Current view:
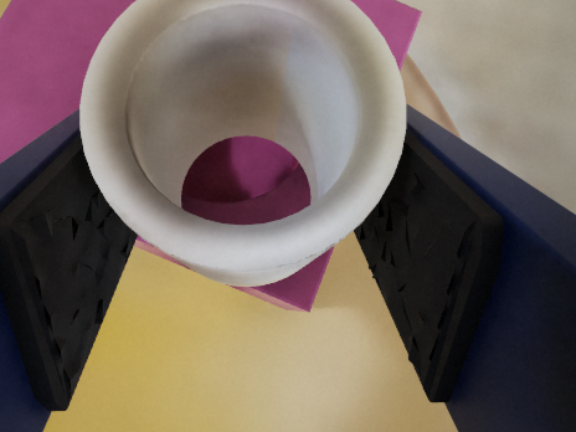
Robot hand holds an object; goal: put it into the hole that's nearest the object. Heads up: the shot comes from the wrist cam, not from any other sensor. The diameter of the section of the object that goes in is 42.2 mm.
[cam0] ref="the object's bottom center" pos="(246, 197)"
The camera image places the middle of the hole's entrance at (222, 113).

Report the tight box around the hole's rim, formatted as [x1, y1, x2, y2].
[129, 31, 312, 202]
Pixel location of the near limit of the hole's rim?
(210, 202)
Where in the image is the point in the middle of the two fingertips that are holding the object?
(244, 158)
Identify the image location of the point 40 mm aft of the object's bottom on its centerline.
(244, 128)
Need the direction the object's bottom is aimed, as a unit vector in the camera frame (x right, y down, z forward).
[0.00, 0.19, 0.98]
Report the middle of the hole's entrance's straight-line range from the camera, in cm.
11.3 cm
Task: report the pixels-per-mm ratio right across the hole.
4.0
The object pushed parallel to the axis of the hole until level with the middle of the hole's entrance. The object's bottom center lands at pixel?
(245, 200)
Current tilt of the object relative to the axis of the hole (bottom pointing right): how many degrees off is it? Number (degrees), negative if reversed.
4
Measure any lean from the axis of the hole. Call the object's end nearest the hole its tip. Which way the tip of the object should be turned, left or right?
It should be turned to the left.
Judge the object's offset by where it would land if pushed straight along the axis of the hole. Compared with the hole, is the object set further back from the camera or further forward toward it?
Further forward
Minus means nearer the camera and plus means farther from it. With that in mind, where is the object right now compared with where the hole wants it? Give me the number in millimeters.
-21 mm
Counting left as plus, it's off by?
-8 mm
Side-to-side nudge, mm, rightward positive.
-8 mm
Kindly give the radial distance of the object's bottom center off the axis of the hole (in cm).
2.3 cm
